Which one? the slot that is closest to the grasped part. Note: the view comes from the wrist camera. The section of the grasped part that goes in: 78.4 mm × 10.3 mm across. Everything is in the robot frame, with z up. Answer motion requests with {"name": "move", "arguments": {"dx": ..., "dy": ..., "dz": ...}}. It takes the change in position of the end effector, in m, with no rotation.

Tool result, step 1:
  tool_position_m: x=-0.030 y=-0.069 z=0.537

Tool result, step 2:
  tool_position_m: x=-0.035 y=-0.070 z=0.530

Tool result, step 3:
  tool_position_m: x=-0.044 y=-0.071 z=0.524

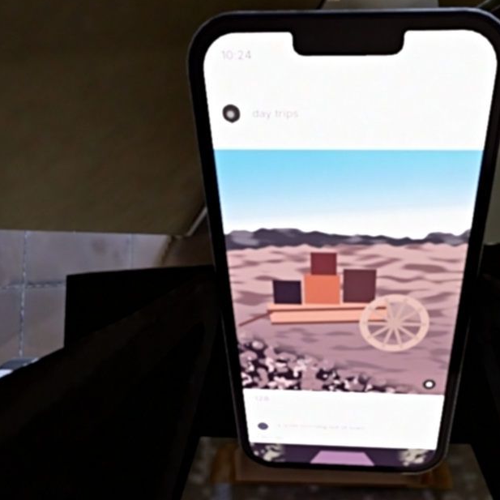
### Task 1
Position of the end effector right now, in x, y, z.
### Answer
x=-0.044 y=-0.071 z=0.524

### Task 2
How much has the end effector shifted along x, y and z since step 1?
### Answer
x=-0.014 y=-0.002 z=-0.013

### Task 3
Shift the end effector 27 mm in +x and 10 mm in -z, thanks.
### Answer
{"name": "move", "arguments": {"dx": 0.027, "dy": 0.000, "dz": -0.010}}
